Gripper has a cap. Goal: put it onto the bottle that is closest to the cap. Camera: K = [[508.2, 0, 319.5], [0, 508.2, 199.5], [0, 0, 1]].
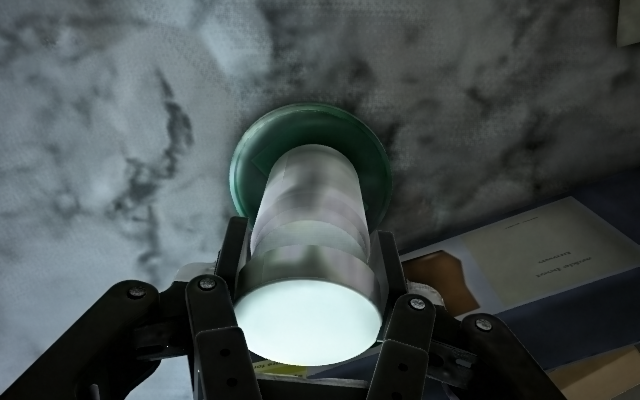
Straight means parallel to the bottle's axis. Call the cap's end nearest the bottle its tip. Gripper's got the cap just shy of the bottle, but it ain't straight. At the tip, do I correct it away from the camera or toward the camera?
Away
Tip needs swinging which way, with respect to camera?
Away from the camera.
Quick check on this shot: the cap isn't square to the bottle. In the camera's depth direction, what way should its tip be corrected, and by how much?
Away from the camera, 20°
